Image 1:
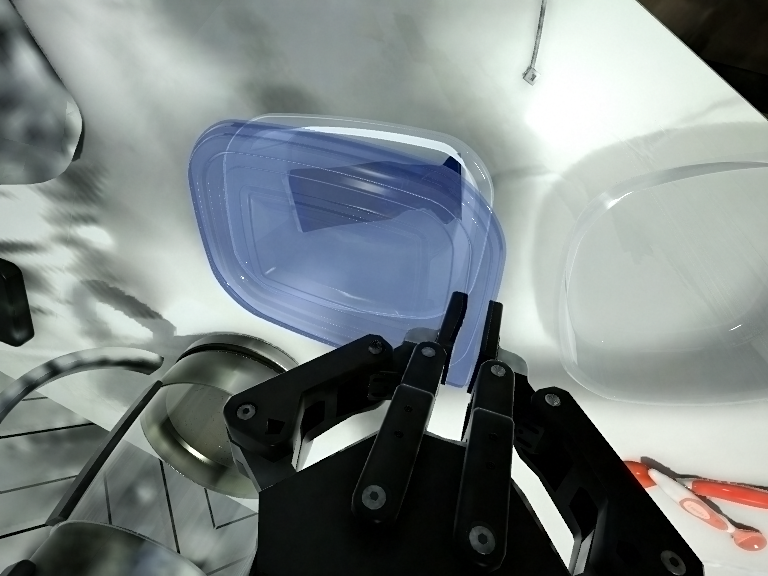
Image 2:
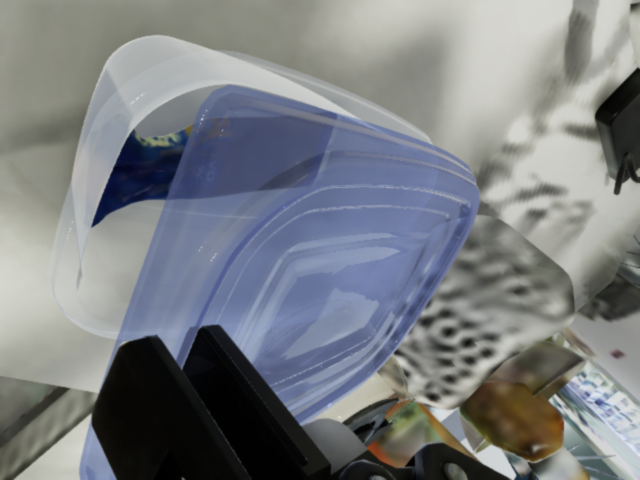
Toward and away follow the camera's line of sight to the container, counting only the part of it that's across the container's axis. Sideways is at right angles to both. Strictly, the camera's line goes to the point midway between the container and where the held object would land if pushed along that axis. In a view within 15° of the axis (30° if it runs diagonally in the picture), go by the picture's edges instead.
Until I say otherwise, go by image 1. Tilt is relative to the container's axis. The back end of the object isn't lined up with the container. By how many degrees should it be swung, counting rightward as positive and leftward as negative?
+12°
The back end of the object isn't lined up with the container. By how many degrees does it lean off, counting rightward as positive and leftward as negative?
-12°
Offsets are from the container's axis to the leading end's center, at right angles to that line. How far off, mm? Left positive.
-1.2 mm
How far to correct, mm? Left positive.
1.2 mm
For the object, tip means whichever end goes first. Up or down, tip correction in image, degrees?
Down 7°
